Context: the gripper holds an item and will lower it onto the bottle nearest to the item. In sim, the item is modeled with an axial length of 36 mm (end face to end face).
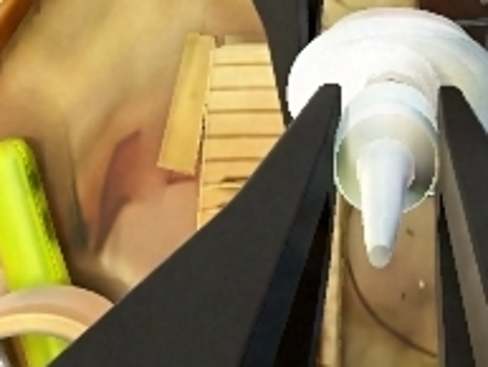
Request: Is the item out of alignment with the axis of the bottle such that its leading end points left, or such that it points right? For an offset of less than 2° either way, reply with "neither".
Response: neither
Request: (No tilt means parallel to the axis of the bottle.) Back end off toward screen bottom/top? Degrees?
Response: Toward screen bottom, 8.4°
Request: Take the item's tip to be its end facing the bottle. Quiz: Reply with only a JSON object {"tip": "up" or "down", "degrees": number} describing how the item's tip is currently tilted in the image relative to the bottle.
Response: {"tip": "up", "degrees": 8.4}
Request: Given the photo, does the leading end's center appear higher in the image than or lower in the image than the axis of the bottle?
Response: lower
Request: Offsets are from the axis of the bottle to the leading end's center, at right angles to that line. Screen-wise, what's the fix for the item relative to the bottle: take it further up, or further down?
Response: Take it further up on the screen.
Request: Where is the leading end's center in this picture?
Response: [388, 133]
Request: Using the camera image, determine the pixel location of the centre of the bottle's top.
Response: [391, 105]
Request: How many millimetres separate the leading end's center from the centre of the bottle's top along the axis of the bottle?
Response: Can't tell exactly when looking along the axis: roughly 1 to 15 mm. A side view would help.
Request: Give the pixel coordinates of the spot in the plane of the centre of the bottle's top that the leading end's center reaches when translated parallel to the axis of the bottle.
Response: [390, 118]
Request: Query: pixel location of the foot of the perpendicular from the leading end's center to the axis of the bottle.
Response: [389, 119]
